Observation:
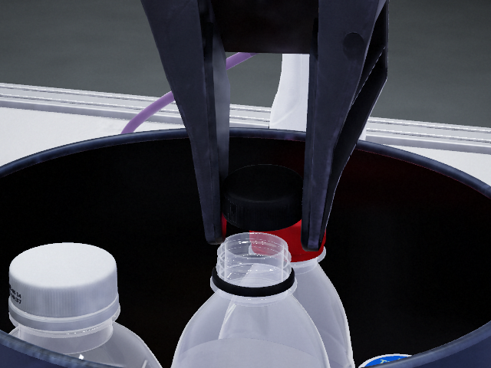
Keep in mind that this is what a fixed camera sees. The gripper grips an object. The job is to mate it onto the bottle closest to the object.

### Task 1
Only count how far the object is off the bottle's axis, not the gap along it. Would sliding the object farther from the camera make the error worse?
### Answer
No
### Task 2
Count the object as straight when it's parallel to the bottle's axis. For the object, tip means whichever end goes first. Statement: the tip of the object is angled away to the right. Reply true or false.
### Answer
true
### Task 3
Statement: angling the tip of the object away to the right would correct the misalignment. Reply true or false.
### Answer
false
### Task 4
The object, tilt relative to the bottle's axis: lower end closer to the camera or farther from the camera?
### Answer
farther
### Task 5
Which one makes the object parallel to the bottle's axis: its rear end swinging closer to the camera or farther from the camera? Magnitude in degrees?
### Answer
8° farther
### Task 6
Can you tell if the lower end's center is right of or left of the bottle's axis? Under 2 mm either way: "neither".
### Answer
right
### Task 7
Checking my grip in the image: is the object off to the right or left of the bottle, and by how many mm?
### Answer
Right, 3 mm
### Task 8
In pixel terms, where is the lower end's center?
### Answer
x=264, y=210
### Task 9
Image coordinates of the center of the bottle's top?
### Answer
x=254, y=244
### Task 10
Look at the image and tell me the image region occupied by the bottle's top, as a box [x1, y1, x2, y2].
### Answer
[220, 231, 287, 259]
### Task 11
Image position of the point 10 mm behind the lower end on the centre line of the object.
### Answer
x=263, y=186
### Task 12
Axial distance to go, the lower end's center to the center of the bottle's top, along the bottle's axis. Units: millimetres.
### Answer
15 mm
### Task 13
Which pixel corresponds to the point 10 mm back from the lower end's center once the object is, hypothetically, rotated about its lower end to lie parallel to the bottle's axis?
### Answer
x=264, y=184
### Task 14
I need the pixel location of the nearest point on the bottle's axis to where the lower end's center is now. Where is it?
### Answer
x=254, y=206
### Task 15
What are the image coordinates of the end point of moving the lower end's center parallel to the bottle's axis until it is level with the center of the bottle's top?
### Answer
x=263, y=248
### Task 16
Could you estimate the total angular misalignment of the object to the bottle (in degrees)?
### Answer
8
